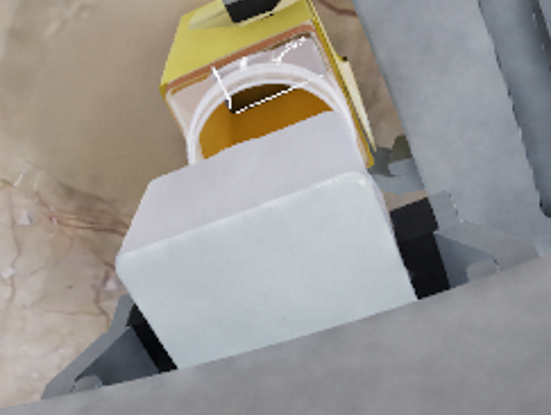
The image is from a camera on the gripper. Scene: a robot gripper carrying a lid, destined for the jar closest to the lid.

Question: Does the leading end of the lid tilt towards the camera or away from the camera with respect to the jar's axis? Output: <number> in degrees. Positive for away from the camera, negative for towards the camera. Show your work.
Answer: Leading end at (279, 230)
30 mm back along its center line: (282, 304)
If it were straight, that would be at (286, 297)
The difference has a component of 7.0 px away from the camera
At about 3.8 px/mm, that's 7.0 / 3.8 = 1.8 mm
Its rear end leans asin(1.8 / 30) = 3° that way, so its leading end points towards the camera
Answer: -3
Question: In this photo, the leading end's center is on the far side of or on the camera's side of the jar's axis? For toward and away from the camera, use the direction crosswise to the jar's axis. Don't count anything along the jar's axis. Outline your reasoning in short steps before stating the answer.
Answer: Leading end at (279, 230), jar at (272, 158)
Gap along the axis ≈ 34.3 mm
Pushed straight on, it lands at (273, 173)
Its miss has a component of 14.5 px away from the camera
Scale that way ≈ 3.14 px/mm
Offset = 14.5 / 3.14 = 4.6 mm
Answer: far side
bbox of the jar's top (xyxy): [190, 79, 354, 231]
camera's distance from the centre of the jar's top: 21.3 cm
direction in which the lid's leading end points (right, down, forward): [0.08, -0.39, 0.92]
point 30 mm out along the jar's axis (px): (278, 205)
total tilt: 4 degrees
